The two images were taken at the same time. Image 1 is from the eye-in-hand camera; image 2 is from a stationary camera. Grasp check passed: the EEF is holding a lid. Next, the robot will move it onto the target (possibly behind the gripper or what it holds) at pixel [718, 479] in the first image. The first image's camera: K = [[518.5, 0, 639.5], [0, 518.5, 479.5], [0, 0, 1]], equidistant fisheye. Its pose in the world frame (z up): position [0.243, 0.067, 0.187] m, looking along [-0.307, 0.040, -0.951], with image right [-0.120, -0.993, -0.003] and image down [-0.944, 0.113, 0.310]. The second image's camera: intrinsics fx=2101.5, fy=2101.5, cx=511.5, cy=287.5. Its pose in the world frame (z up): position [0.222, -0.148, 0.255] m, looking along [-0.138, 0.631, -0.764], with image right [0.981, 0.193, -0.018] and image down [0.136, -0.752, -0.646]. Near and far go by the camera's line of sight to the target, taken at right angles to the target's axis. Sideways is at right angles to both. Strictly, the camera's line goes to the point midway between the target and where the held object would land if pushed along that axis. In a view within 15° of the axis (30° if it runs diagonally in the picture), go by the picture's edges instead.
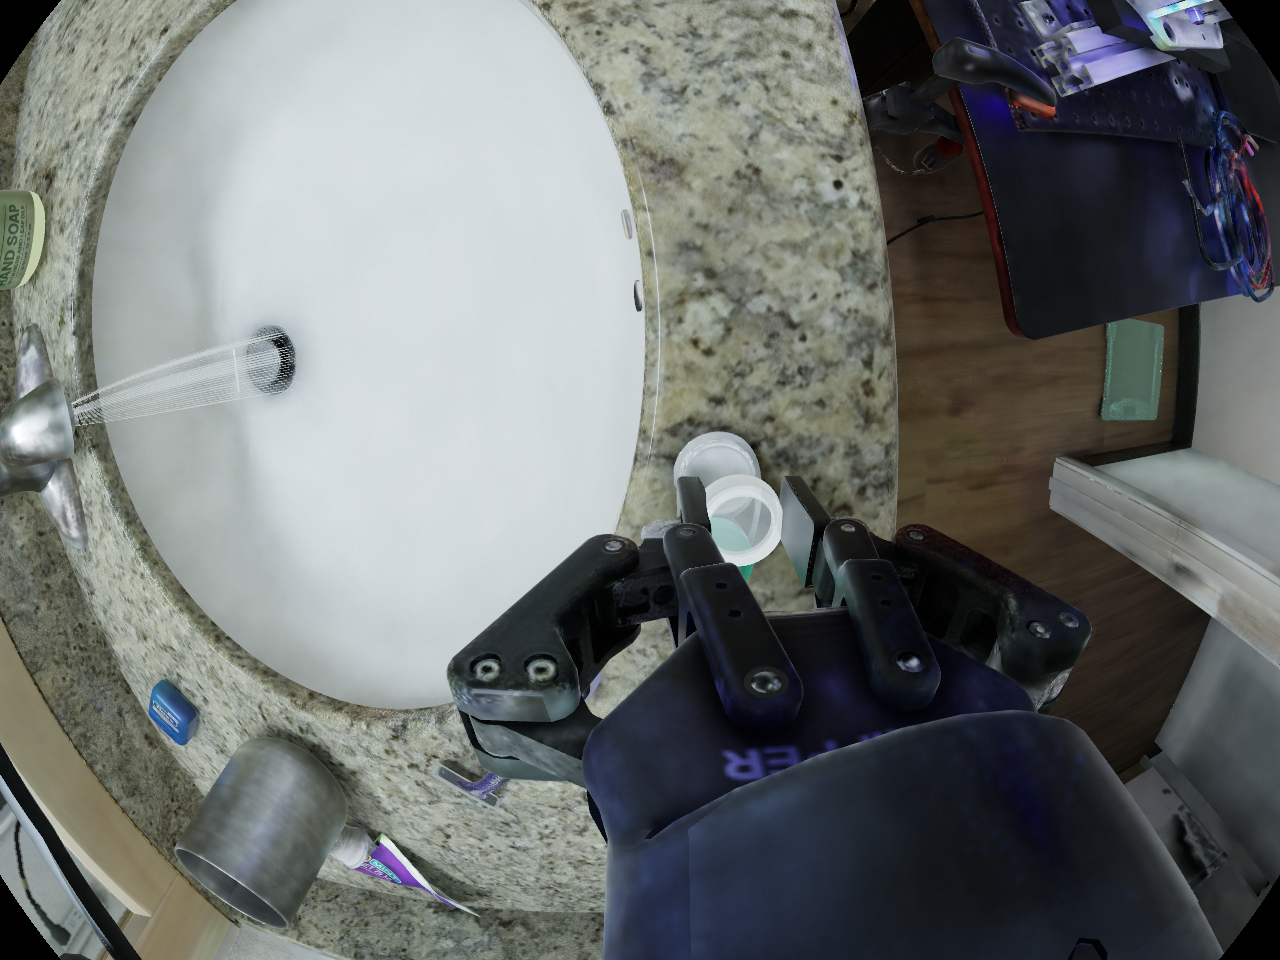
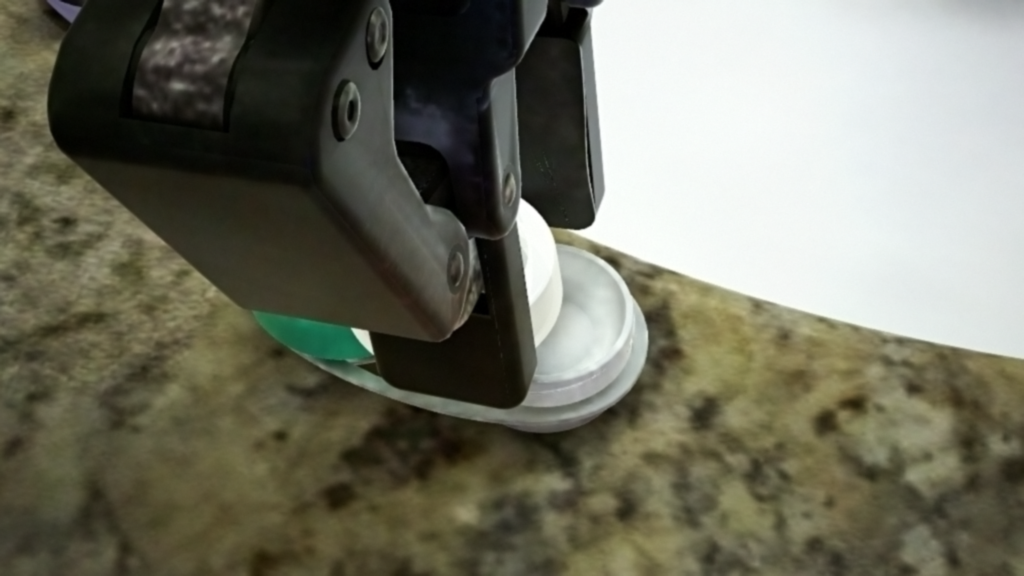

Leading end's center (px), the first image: (737, 517)
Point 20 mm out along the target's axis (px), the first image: (727, 499)
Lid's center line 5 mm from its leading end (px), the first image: (739, 523)
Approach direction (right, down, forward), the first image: [0.00, -0.31, 0.95]
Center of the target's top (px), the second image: (542, 309)
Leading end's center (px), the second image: (453, 293)
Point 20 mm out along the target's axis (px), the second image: (542, 219)
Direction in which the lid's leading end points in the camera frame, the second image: [0.02, 0.65, 0.76]
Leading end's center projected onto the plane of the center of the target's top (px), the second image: (454, 322)
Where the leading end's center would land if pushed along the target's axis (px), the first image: (733, 510)
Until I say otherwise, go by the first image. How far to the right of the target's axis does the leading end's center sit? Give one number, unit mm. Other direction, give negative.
+0.3
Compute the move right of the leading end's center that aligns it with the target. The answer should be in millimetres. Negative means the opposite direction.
-0.3
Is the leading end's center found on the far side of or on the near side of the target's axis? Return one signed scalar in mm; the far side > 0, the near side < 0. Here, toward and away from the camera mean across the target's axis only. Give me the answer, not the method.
+13.2
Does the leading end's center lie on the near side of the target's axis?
No
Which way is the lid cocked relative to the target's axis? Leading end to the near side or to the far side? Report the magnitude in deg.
0°
